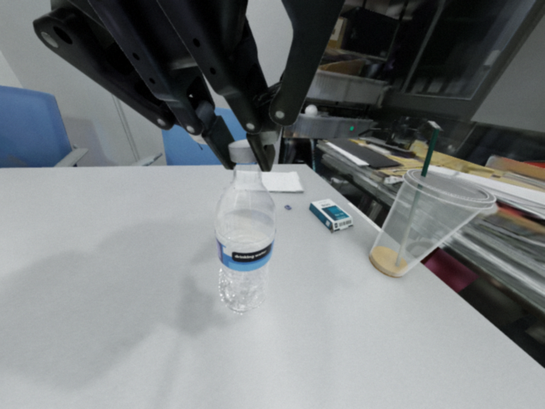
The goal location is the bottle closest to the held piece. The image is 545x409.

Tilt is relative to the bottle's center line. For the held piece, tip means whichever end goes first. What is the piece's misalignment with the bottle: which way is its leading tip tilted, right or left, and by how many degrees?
Right, 10 degrees

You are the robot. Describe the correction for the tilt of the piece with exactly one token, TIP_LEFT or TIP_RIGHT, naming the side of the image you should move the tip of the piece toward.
TIP_LEFT

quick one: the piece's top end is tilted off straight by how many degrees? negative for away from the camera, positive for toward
-3°

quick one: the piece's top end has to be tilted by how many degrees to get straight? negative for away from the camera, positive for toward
+3°
